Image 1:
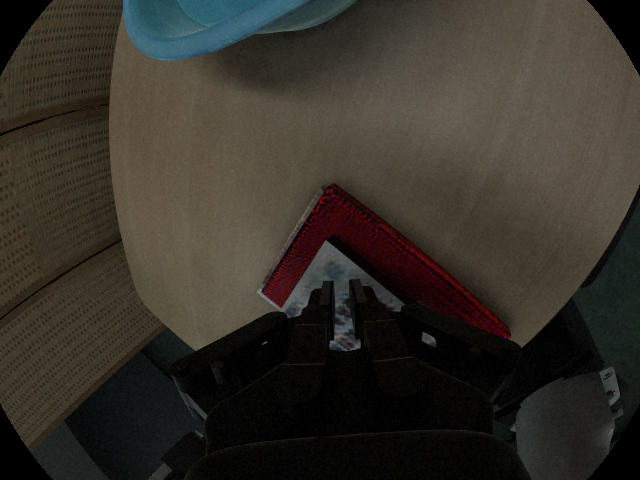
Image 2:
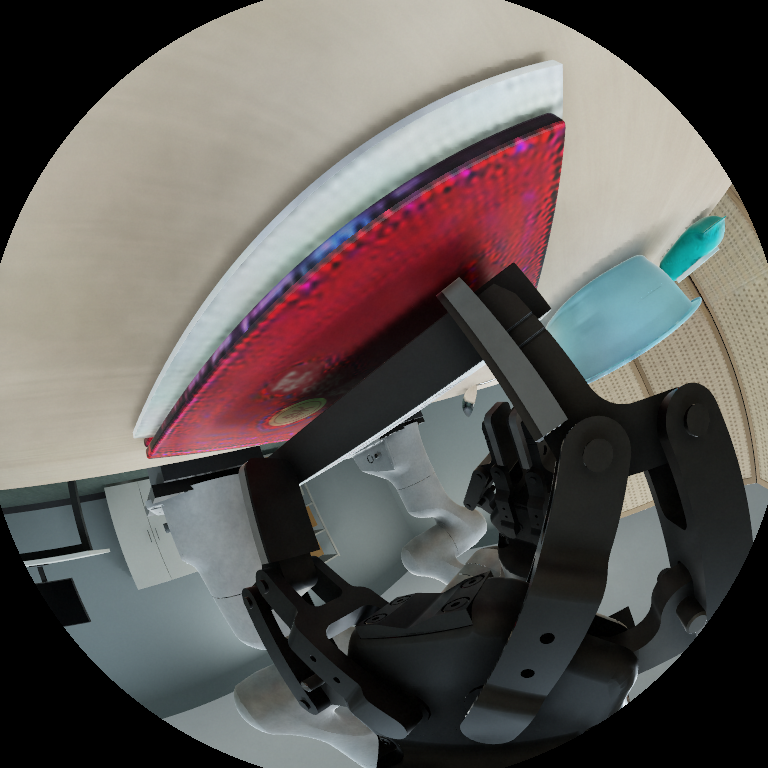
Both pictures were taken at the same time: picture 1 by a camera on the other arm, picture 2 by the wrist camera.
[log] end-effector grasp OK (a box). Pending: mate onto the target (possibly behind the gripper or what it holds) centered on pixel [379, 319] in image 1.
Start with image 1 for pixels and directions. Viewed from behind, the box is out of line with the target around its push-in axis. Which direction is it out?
Counterclockwise
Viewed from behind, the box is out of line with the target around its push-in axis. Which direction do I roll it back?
Clockwise
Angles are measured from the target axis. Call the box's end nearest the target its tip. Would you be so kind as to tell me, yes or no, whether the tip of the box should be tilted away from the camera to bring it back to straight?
No
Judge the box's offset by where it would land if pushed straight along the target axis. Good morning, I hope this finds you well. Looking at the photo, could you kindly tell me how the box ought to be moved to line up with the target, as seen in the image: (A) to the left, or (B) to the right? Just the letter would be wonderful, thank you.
B
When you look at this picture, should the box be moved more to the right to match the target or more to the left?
right
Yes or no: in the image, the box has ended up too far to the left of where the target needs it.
Yes
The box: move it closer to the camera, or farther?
Farther
